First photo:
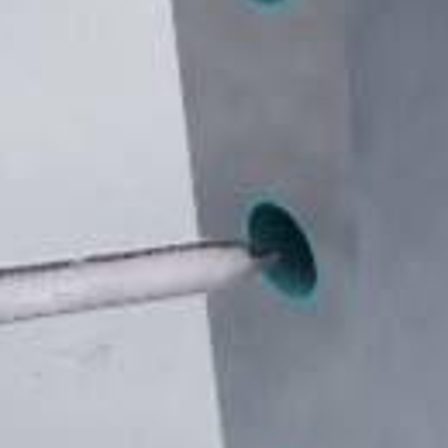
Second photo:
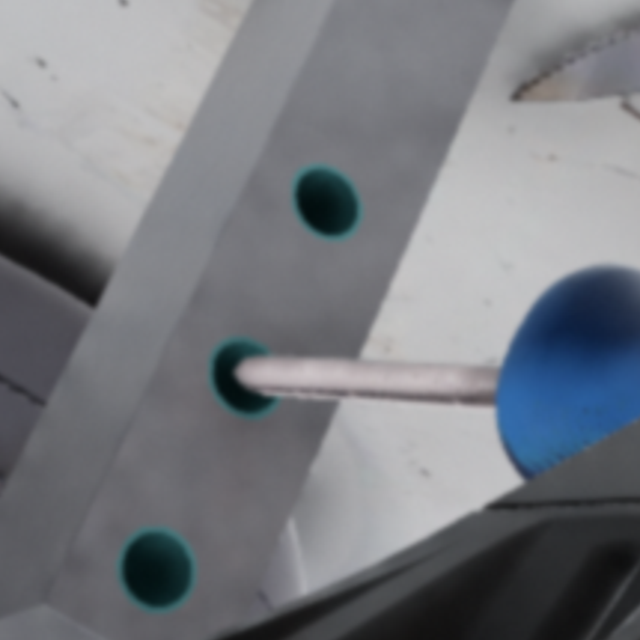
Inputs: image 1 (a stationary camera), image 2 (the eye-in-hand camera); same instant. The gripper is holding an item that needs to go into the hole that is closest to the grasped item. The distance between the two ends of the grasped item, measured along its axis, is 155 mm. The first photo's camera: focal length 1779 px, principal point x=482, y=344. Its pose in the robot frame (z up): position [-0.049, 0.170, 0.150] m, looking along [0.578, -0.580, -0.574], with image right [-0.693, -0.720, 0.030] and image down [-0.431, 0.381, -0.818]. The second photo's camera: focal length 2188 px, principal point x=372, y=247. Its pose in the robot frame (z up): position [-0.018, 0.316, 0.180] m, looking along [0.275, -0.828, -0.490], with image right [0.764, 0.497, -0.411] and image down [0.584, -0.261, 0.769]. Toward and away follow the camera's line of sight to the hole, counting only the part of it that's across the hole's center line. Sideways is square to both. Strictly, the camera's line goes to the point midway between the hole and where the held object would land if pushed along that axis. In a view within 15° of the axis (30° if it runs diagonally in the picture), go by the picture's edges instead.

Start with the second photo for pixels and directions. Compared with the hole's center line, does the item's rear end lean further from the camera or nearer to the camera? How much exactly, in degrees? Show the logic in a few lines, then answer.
Leading end at x=236, y=373
50 mm back along its center line: x=473, y=391
If it were straight, that would be at x=469, y=261
The difference has a component of 42.3 px nearer to the camera
At about 8.54 px/mm, that's 42.3 / 8.54 = 5.0 mm
Its rear end leans asin(5.0 / 50) = 6° that way, so its leading end points further from the camera
So: 6° nearer
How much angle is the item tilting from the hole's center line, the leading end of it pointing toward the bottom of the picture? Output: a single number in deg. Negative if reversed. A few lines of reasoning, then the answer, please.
Leading end at x=236, y=373
50 mm back along its center line: x=473, y=391
If it were straight, that would be at x=469, y=261
The difference has a component of 118.7 px toward the bottom of the picture
At about 10.51 px/mm, that's 118.7 / 10.51 = 11.3 mm
Its rear end leans asin(11.3 / 50) = 13° that way, so its leading end points toward the top of the picture
So: -13
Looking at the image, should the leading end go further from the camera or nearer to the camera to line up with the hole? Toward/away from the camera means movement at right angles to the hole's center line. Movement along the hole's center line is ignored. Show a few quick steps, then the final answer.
The second photo: leading end at x=236, y=373, hole at x=246, y=377
The first photo: leading end at x=275, y=256, hole at x=281, y=251
Let g be the gap along the axis, d the offset away from the second photo's camera, and s the offset downward in the second photo
s ≈ -0.9 mm
In the second photo it looks -0.8 mm out along the axis: 0.5 g + 0.87 d = -0.8
In the first photo it looks 0.6 mm out along the axis: 0.86 g + 0.48 d + 0.17 s = 0.6
Solving: g = 2.0 mm, d = -2.1 mm
So: Further
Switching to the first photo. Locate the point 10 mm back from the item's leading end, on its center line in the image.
x=162, y=270
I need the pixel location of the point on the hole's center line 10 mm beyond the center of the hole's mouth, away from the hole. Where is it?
x=180, y=296
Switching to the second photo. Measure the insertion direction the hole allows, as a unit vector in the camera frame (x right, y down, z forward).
[-0.50, 0.26, 0.83]
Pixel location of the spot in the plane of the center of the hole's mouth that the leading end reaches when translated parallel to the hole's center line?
x=228, y=376
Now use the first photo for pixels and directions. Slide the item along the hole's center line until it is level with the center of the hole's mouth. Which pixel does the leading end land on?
x=296, y=246
